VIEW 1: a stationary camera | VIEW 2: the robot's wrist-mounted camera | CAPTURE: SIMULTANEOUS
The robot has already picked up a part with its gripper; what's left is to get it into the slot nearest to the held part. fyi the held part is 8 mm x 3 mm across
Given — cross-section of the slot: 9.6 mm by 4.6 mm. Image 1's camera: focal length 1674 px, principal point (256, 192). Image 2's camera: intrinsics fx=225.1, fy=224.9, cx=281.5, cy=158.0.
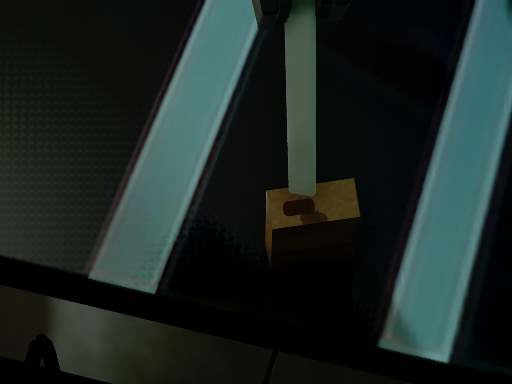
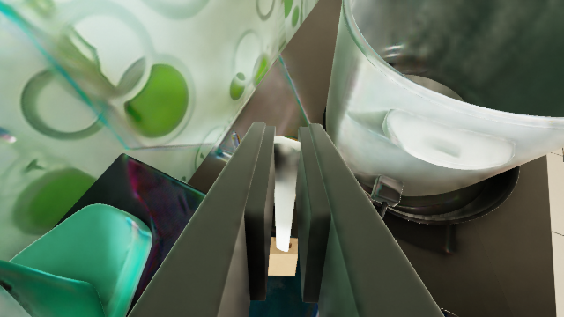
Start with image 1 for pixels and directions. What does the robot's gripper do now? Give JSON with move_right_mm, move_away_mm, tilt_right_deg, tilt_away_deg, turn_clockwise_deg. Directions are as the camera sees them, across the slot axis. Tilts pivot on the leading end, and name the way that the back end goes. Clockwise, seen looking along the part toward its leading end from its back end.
{"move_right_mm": -0.5, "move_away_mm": -4.3, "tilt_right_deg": 3, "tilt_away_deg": -15, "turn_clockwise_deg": -20}
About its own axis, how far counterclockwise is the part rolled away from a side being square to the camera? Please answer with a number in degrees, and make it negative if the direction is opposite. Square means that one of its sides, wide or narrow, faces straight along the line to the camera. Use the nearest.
-12
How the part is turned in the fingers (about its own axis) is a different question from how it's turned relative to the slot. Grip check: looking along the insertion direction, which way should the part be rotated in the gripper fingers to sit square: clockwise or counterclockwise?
Counterclockwise
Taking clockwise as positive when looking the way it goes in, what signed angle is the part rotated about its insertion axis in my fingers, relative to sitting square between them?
21°
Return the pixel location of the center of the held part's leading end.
(302, 190)
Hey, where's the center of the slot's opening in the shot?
(298, 207)
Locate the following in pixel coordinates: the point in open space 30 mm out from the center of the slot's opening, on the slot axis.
(301, 179)
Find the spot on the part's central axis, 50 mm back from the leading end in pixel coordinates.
(301, 95)
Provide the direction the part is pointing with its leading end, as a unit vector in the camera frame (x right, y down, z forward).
[0.03, 0.51, 0.86]
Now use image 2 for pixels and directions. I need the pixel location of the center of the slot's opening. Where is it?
(284, 245)
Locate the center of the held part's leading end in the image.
(282, 247)
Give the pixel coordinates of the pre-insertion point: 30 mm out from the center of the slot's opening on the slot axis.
(286, 218)
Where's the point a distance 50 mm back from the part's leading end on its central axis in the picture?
(283, 220)
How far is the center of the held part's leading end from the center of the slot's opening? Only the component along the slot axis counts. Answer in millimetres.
3.3 mm
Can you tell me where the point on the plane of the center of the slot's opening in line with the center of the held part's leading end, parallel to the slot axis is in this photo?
(282, 250)
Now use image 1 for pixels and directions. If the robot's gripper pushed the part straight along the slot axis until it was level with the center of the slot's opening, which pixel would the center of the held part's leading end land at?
(301, 193)
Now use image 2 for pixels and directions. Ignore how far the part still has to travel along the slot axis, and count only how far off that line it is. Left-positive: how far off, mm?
1.4 mm
